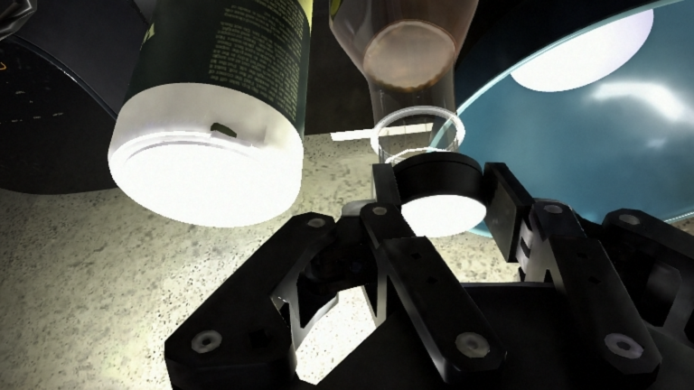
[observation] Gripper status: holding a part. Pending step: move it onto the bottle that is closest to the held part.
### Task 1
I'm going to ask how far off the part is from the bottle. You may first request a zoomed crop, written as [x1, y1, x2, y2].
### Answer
[370, 80, 570, 280]
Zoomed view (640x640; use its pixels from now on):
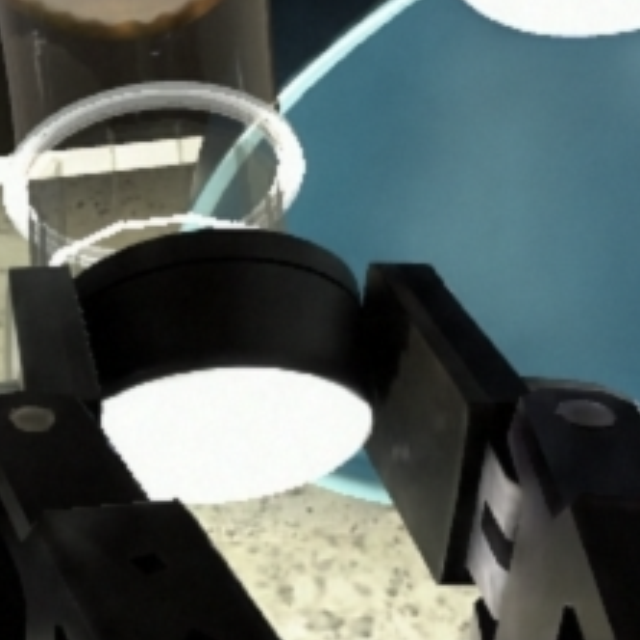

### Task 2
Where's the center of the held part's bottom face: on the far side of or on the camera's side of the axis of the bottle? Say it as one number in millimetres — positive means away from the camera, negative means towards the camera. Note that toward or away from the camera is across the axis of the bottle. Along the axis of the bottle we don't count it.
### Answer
1.7

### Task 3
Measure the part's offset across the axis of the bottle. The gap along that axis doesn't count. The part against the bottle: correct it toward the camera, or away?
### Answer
toward the camera

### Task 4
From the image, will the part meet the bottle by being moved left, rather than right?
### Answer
Yes

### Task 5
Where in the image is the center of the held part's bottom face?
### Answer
(200, 314)

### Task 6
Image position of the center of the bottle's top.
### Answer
(161, 291)

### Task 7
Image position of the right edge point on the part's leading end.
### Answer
(359, 295)

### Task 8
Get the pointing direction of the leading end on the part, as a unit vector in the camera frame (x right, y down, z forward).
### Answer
[-0.01, -0.86, 0.51]

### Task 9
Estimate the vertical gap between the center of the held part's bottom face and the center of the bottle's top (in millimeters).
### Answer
3.0 mm

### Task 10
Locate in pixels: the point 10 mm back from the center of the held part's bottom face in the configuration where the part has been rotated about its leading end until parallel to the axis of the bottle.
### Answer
(208, 384)

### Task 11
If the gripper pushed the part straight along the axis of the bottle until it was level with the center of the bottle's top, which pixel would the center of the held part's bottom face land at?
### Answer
(198, 294)

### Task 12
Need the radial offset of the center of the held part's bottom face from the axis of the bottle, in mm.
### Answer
4.9 mm
